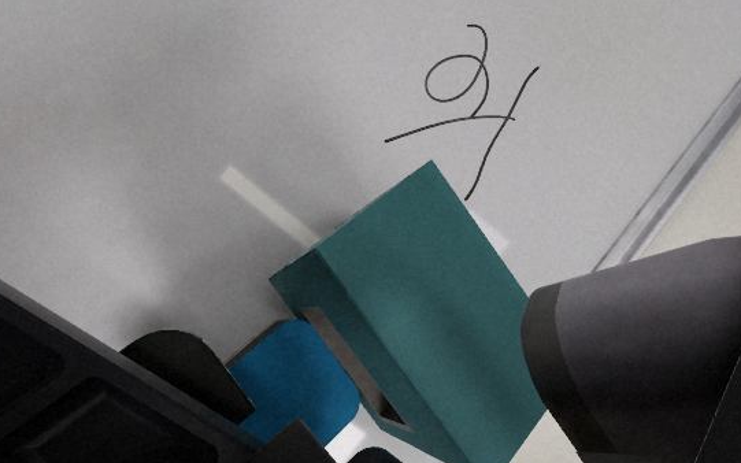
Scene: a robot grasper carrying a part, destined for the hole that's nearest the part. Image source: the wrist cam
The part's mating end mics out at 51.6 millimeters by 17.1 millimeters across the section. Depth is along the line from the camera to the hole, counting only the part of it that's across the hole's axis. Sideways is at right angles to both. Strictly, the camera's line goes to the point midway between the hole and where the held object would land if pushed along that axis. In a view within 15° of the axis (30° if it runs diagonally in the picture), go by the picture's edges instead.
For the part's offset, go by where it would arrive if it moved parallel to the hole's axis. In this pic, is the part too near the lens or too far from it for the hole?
Too far
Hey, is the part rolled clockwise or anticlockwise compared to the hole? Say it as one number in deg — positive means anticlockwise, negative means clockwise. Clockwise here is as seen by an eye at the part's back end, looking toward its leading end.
0
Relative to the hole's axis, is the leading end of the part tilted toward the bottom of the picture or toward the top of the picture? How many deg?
1 deg down
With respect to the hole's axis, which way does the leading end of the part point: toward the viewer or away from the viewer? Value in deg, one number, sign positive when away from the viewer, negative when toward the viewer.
1
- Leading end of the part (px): (328, 354)
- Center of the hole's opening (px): (352, 367)
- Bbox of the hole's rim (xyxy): [303, 313, 404, 425]
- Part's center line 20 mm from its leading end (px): (293, 385)
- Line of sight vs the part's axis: 73 deg
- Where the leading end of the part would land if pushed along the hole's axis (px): (328, 354)
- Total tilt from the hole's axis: 2 deg
